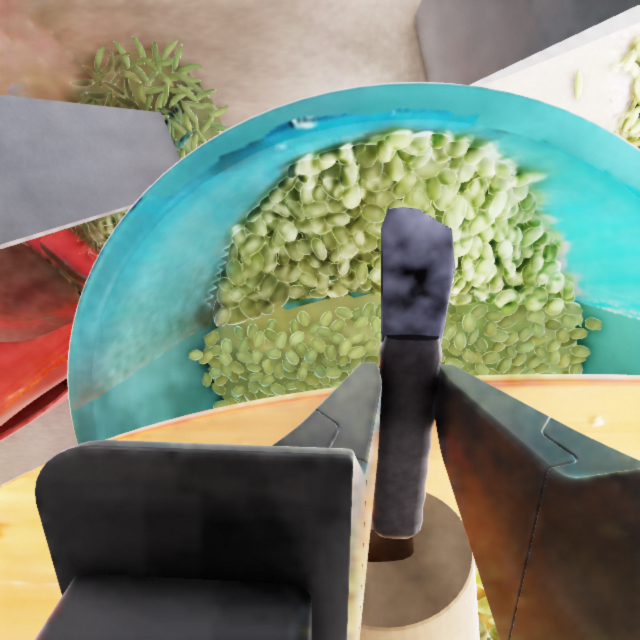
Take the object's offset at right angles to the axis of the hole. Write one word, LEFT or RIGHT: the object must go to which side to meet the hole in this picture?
LEFT
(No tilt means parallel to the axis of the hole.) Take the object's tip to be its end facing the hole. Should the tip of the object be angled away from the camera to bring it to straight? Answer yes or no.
no
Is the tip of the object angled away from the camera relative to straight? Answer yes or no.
yes
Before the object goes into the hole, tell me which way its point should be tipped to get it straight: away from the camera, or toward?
Toward
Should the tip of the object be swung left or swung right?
It should be swung right.
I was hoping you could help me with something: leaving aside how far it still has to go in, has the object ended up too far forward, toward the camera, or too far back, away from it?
forward
